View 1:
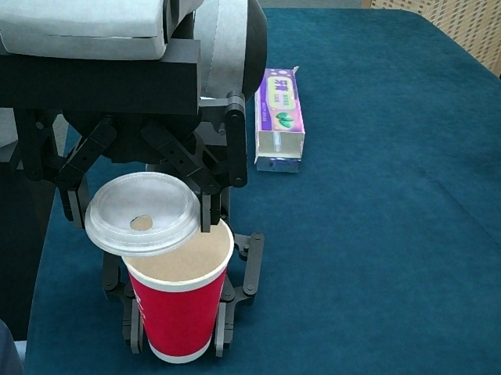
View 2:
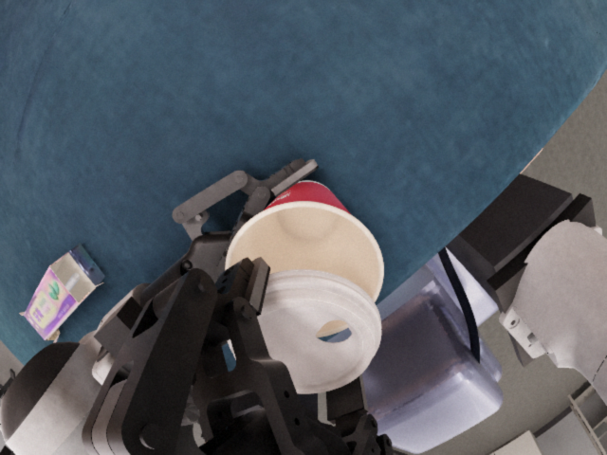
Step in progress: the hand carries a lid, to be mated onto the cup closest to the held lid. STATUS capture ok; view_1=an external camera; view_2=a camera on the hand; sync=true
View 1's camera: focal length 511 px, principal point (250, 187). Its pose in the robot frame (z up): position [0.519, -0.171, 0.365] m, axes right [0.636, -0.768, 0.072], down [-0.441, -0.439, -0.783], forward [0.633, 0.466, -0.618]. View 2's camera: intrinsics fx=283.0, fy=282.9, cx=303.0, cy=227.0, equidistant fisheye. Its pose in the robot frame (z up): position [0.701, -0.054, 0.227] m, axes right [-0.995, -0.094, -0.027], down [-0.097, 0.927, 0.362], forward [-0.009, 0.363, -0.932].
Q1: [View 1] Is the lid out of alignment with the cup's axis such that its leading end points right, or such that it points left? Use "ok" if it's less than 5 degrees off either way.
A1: ok
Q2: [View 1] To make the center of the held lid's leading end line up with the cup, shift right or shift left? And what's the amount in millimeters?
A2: 22.3 mm right
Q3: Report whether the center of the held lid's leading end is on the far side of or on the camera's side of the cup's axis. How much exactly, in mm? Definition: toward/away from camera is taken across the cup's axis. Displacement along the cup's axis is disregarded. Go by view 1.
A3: 21.8 mm to the far side
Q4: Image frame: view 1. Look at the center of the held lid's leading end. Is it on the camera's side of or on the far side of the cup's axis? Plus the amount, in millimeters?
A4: 21.8 mm to the far side
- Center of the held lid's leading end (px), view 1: (144, 216)
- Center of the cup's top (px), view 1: (177, 240)
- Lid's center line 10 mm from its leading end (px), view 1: (143, 205)
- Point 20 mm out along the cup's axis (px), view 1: (177, 219)
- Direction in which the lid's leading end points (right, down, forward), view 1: [-0.05, 0.79, 0.61]
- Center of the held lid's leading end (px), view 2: (303, 335)
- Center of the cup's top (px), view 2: (304, 280)
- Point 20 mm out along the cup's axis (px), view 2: (302, 305)
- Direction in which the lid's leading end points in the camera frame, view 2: [0.03, -0.38, 0.92]
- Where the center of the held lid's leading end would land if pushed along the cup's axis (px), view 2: (303, 328)
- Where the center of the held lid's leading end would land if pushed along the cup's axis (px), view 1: (145, 222)
